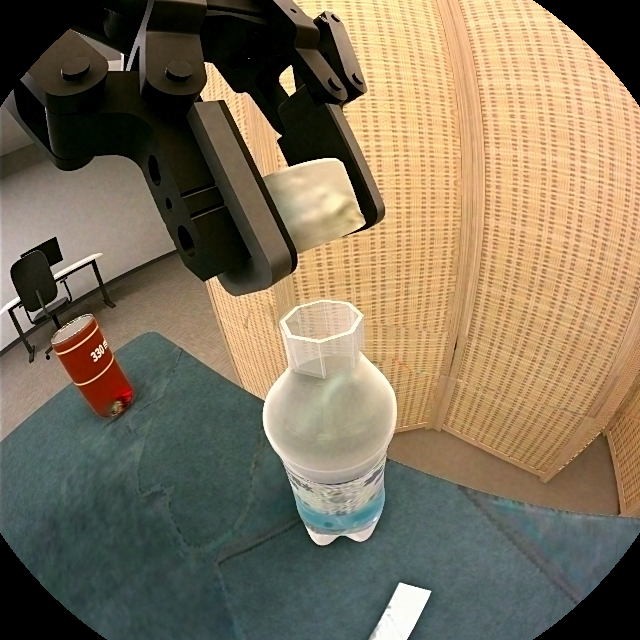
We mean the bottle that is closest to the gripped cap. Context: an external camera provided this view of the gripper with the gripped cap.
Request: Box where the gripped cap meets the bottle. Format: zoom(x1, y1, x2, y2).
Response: zoom(160, 130, 430, 400)
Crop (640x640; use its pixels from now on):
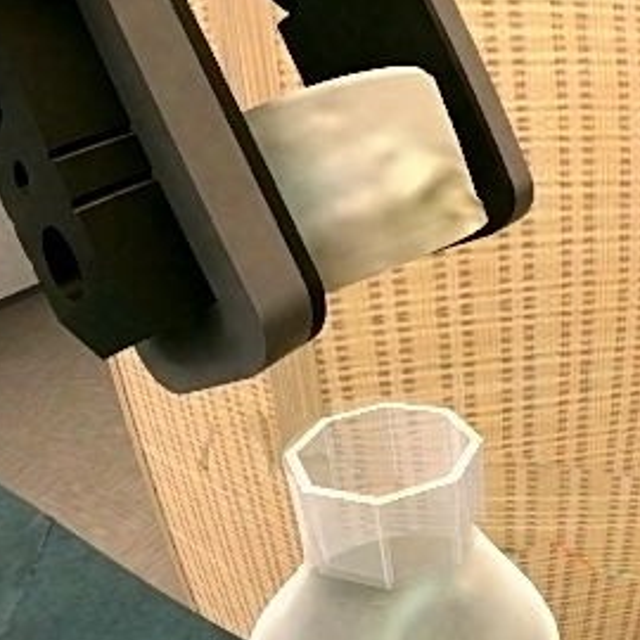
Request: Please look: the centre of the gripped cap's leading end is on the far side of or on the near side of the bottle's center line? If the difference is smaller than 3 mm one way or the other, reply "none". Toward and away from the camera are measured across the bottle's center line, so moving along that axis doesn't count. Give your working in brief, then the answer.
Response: Lower end at [345, 264], bottle at [382, 446]
Gap along the axis ≈ 25.7 mm
Pushed straight on, it lands at [373, 468]
Its miss has a component of 20.3 px to the near side
Scale that way ≈ 4.0 px/mm
Offset = 20.3 / 4.0 = 5.1 mm
Final answer: Near side
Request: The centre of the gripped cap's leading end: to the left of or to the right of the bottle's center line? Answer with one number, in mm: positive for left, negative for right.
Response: +1.5
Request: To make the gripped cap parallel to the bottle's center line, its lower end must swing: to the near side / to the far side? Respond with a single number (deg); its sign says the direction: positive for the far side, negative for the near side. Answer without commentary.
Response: +6
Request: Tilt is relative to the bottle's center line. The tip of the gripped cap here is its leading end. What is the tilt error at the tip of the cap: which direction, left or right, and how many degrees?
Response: Right, 12°
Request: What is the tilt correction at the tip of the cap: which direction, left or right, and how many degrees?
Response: Left, 12°
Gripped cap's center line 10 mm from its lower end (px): [312, 177]
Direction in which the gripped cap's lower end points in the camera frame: [0.33, 0.86, 0.40]
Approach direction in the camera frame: [0.11, 0.86, 0.50]
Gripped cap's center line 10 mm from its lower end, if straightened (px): [332, 172]
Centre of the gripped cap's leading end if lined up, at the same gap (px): [357, 252]
